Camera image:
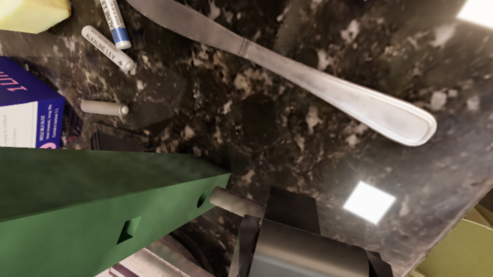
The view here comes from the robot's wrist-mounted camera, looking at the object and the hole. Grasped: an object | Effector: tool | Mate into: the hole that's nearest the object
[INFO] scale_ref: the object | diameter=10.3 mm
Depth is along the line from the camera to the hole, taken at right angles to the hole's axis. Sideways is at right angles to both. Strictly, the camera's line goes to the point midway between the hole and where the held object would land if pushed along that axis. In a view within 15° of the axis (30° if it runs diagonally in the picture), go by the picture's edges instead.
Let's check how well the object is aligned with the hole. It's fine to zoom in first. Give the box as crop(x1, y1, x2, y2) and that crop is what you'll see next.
crop(160, 130, 260, 230)
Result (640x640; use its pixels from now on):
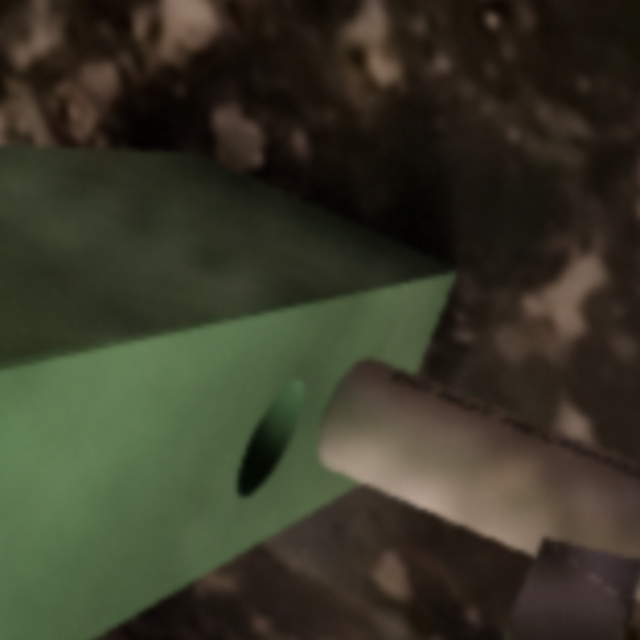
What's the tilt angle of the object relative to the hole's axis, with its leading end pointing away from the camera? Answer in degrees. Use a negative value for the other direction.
9
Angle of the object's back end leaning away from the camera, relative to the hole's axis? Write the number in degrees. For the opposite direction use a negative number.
-9
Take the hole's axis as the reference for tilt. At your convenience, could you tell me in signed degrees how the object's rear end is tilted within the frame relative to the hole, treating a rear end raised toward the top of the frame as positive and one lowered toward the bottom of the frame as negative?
+3°
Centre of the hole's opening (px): (271, 438)
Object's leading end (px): (344, 409)
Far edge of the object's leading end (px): (364, 419)
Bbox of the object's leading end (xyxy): [312, 355, 374, 464]
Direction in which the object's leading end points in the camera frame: [-0.90, -0.27, 0.35]
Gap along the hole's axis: 5.0 mm
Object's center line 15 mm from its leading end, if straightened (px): (492, 480)
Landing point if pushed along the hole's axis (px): (296, 386)
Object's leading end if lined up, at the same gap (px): (319, 462)
